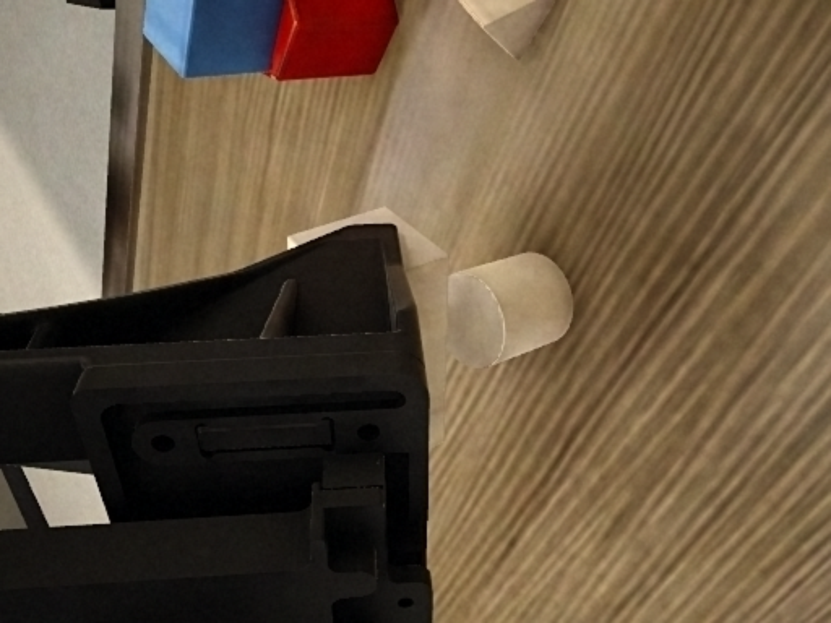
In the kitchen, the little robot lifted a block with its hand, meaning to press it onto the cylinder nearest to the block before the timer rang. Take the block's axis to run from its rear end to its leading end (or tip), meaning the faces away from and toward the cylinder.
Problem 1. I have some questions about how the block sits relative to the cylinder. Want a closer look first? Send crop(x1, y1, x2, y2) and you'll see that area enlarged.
crop(190, 110, 610, 530)
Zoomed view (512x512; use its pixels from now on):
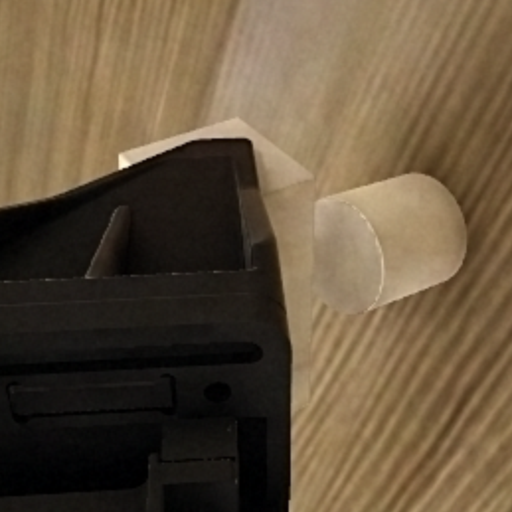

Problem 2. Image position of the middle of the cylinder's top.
(337, 257)

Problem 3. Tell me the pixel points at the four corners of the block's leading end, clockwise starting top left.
(238, 115), (316, 175), (310, 405), (243, 335)

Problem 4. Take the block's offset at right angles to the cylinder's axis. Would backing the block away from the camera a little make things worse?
No

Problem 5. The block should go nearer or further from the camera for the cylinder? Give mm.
Further, 2.2 mm.

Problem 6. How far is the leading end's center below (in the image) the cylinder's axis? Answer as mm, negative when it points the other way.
-2.6

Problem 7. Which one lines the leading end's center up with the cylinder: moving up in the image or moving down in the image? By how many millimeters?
down, 2.6 mm

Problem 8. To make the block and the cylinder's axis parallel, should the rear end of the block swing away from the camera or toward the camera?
toward

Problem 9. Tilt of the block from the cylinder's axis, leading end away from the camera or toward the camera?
toward

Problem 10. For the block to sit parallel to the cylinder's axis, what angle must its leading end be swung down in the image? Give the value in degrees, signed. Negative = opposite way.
3

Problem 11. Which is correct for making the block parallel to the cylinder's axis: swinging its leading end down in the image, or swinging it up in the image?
down
